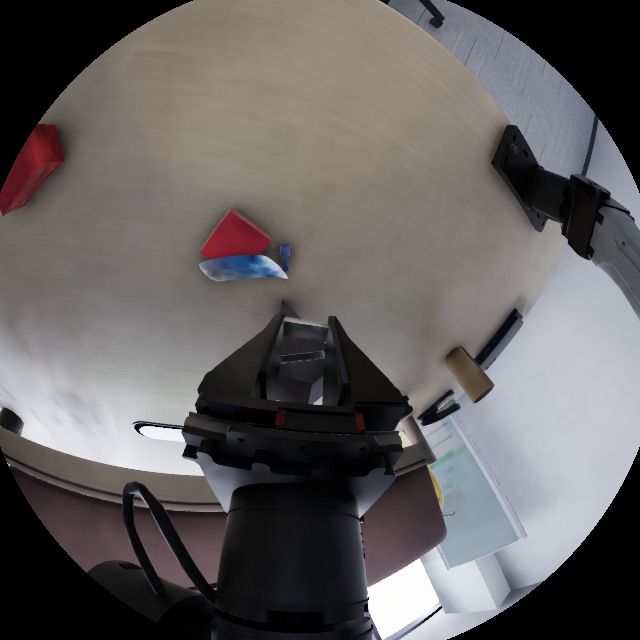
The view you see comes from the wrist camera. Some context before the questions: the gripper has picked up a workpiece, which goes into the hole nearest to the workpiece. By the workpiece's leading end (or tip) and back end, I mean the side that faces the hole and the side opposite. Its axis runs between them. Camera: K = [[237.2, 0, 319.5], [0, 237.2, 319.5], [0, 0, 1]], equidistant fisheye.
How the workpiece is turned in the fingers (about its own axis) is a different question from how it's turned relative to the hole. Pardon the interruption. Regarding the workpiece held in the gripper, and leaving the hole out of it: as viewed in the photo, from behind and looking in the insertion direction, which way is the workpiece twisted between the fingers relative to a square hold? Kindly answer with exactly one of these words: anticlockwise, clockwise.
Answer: clockwise
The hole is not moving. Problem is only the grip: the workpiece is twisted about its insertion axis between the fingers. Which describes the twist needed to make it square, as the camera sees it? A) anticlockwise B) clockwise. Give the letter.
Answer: A
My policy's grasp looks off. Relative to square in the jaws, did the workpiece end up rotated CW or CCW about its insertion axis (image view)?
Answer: CW
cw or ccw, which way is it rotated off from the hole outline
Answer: cw
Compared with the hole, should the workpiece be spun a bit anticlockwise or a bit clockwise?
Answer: anticlockwise
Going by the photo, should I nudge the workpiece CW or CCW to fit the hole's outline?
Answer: Nudge it 22° CCW.
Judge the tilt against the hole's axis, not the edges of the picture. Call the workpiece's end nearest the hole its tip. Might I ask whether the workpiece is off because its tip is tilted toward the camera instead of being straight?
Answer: Yes
